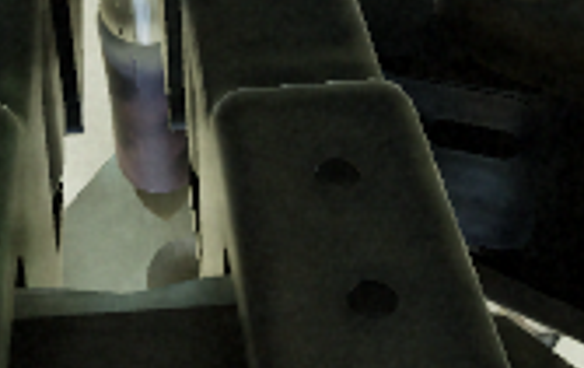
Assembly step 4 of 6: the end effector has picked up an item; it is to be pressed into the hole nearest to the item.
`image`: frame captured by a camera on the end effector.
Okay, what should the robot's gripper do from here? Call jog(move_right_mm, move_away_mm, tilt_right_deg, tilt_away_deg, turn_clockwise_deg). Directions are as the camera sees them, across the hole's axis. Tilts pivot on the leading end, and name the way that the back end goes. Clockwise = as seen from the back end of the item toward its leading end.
jog(0.7, -1.7, -5, 0, 0)
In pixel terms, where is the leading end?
x=165, y=211
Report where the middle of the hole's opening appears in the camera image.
x=188, y=276
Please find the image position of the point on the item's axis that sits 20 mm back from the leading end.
x=159, y=136
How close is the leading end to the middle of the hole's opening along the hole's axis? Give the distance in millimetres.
17.9 mm
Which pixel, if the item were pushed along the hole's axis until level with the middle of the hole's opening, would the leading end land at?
x=180, y=267
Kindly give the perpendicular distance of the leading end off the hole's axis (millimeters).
1.9
